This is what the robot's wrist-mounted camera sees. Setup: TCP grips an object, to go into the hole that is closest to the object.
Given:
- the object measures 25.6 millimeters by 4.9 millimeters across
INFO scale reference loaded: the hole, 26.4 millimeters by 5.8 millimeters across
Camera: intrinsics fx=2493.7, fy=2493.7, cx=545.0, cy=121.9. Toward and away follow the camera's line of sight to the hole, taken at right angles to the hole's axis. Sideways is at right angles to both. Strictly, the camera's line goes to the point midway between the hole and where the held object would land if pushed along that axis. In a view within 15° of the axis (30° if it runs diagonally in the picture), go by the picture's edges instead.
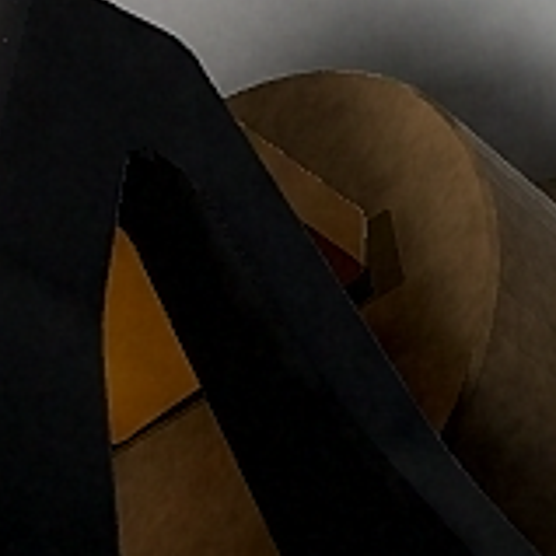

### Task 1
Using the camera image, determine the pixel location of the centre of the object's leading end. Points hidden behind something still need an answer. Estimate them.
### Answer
(240, 336)

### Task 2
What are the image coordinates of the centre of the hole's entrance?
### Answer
(217, 353)

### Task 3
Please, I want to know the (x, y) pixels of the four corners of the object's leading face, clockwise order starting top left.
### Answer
(119, 397), (372, 217), (371, 269), (112, 449)

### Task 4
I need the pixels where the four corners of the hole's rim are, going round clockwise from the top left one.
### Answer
(72, 408), (360, 231), (373, 294), (78, 472)

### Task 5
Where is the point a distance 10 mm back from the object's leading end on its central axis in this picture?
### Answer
(129, 262)

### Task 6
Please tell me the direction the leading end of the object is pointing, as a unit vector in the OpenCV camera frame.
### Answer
[0.67, 0.53, 0.51]

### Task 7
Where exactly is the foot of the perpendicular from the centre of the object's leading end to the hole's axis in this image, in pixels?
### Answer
(191, 335)

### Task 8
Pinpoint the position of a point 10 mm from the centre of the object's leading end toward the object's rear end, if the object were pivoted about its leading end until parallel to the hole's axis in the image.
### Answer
(144, 270)

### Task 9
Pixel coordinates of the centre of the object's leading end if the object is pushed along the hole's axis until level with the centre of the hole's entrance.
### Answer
(266, 354)

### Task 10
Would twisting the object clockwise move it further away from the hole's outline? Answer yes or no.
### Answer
Yes

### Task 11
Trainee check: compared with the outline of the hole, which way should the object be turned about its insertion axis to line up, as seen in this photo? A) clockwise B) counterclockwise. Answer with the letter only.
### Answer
B

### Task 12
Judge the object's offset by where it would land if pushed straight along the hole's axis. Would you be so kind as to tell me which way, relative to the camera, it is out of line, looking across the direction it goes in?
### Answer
Toward the camera

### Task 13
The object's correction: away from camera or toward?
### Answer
Away from the camera.

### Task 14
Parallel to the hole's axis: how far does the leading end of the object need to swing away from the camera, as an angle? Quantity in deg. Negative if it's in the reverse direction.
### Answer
12

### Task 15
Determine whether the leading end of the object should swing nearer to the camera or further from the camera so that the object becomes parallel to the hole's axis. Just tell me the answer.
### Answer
Further
